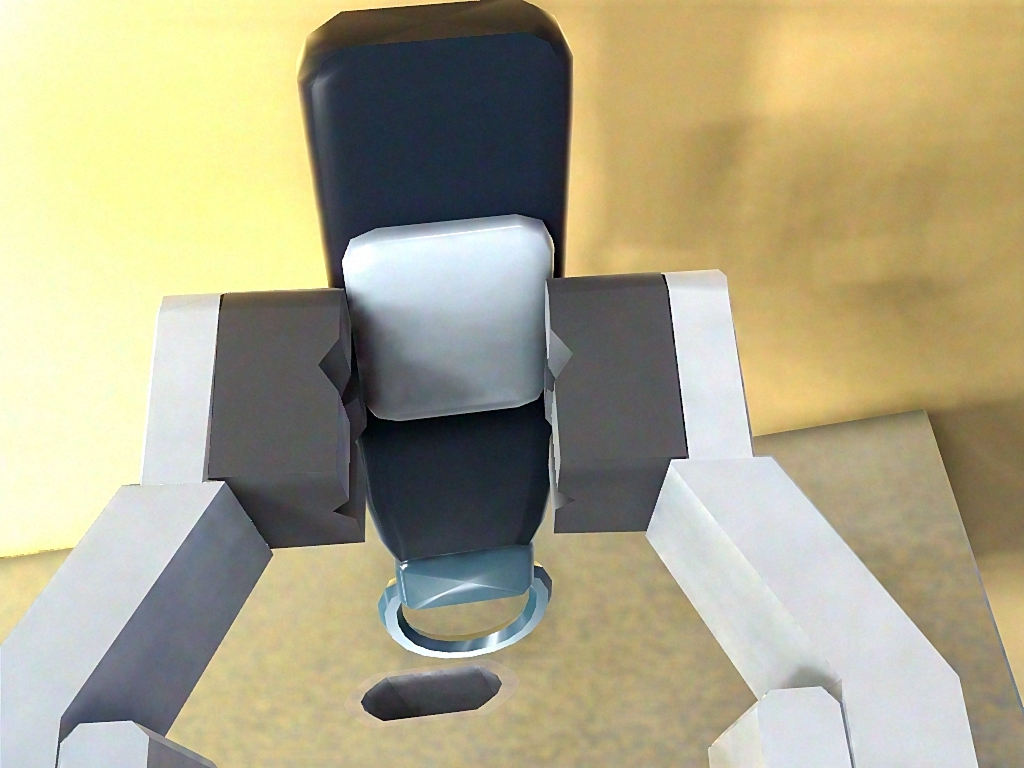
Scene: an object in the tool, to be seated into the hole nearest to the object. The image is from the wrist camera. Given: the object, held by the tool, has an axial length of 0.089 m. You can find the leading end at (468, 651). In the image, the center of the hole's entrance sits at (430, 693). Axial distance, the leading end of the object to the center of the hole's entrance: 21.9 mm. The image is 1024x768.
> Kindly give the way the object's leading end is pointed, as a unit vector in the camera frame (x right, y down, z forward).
[0.00, 0.66, 0.75]
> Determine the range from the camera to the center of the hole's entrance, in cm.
17.4 cm
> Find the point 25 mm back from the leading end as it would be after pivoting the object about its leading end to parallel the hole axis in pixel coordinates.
(407, 550)
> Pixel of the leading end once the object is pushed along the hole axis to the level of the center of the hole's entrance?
(511, 720)
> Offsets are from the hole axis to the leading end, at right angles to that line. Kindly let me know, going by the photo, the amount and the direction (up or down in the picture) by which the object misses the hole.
Down, 5.6 mm
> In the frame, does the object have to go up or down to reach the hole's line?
It has to go up in the frame.
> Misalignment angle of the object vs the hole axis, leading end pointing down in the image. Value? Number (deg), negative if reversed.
1.4
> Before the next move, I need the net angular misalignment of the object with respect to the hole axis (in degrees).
14.3
